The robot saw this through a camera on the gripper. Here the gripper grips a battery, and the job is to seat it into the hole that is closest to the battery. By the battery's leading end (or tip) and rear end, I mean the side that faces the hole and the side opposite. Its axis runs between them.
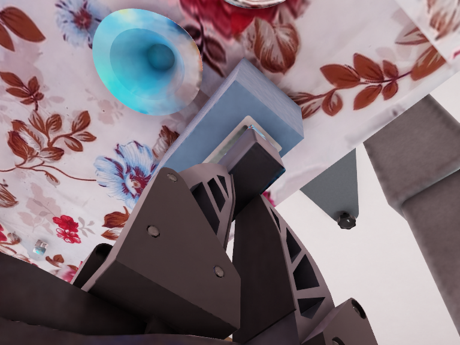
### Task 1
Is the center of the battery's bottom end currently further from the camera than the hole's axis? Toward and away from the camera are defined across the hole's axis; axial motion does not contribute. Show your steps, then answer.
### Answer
Leading end at [237, 166], hole at [232, 164]
Gap along the axis ≈ 9.3 mm
Pushed straight in, it lands at [239, 156]
Its miss has a component of 8.5 px nearer to the camera
Scale that way ≈ 1.55 px/mm
Offset = 8.5 / 1.55 = 5.5 mm
So: No
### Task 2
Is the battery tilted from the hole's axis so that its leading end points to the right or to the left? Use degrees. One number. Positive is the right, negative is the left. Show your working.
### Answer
Leading end at [237, 166]
20 mm back along its center line: [238, 184]
If it were straight, that would be at [231, 191]
The difference has a component of 5.4 px to the right
At about 2.23 px/mm, that's 5.4 / 2.23 = 2.4 mm
Its rear end leans asin(2.4 / 20) = 7° that way, so its leading end points to the left
So: -7
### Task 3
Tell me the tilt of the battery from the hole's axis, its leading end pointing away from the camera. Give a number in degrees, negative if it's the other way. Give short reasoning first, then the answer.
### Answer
Leading end at [237, 166]
20 mm back along its center line: [238, 184]
If it were straight, that would be at [231, 191]
The difference has a component of 7.3 px nearer to the camera
At about 1.73 px/mm, that's 7.3 / 1.73 = 4.2 mm
Its rear end leans asin(4.2 / 20) = 12° that way, so its leading end points further from the camera
So: 12
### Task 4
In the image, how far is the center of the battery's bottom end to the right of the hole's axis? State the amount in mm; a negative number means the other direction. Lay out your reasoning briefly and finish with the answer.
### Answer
Leading end at [237, 166], hole at [232, 164]
Gap along the axis ≈ 9.3 mm
Pushed straight in, it lands at [239, 156]
Its miss has a component of 5.0 px to the right
Scale that way ≈ 1.87 px/mm
Offset = 5.0 / 1.87 = 2.7 mm
So: 2.7
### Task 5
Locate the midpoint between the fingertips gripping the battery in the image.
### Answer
[243, 173]
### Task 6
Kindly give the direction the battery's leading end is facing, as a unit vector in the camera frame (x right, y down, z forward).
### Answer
[-0.02, -0.42, 0.91]
